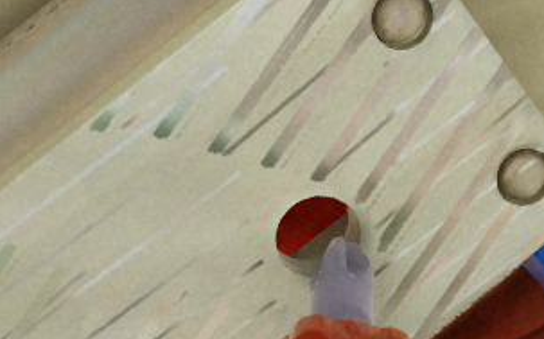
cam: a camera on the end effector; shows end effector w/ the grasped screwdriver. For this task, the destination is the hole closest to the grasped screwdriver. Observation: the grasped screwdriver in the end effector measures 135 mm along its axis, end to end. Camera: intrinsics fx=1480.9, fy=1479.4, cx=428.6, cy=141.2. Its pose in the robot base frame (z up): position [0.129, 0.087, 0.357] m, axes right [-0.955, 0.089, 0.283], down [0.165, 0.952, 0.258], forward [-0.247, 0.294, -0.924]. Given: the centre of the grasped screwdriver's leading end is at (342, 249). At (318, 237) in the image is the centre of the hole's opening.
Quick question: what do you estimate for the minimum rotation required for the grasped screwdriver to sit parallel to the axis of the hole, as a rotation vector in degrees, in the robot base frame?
[0, -13, 0]
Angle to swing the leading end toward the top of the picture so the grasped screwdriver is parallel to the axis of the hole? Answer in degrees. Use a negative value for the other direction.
-1
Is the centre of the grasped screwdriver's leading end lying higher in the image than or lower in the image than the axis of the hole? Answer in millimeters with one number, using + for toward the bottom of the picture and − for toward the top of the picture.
-0.5
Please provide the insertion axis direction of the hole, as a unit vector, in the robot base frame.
[0.00, 0.00, -1.00]
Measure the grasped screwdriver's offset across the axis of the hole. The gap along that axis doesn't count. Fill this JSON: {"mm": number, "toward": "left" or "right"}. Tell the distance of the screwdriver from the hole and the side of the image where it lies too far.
{"mm": 2.2, "toward": "right"}
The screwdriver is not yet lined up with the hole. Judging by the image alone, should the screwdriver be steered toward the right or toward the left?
Toward the left
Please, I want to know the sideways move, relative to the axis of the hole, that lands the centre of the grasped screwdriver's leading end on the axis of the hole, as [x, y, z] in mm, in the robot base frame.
[2.3, 0.3, 0.0]
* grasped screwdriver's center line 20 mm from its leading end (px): (342, 295)
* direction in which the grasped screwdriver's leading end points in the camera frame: [-0.05, -0.28, 0.96]
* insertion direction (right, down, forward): [-0.28, -0.26, 0.92]
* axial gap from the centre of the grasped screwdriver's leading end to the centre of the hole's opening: 8.7 mm
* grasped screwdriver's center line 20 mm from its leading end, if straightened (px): (372, 291)
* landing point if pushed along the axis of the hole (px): (330, 233)
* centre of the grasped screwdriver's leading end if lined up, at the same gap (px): (329, 253)
